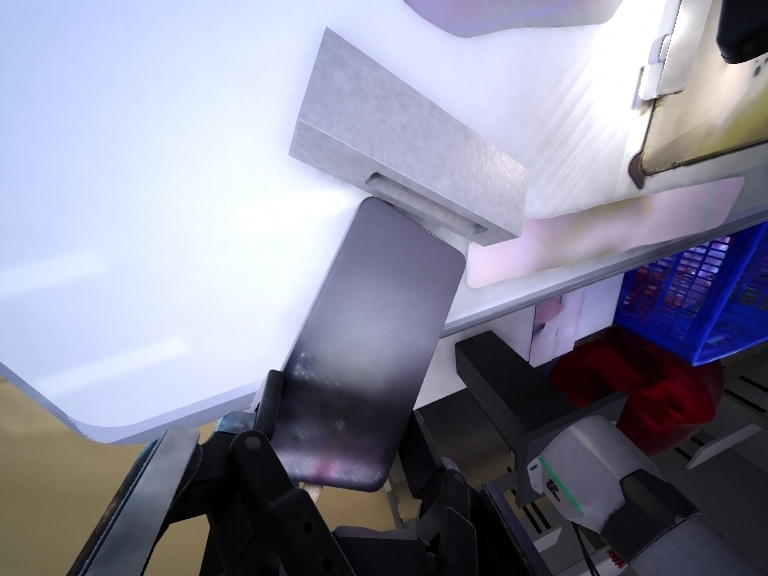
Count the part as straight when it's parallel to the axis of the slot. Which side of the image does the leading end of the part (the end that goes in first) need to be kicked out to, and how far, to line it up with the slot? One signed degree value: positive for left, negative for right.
11°
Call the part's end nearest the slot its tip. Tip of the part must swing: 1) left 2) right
1
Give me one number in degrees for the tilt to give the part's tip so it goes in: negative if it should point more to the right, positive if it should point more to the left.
+11°
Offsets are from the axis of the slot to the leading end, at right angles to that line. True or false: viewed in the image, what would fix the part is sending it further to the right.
True
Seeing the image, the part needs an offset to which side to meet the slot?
The right
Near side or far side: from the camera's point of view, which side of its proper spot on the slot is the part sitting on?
Far side
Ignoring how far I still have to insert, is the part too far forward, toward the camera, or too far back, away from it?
It's too far back.
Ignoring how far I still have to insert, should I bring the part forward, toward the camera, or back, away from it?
I should bring it forward.
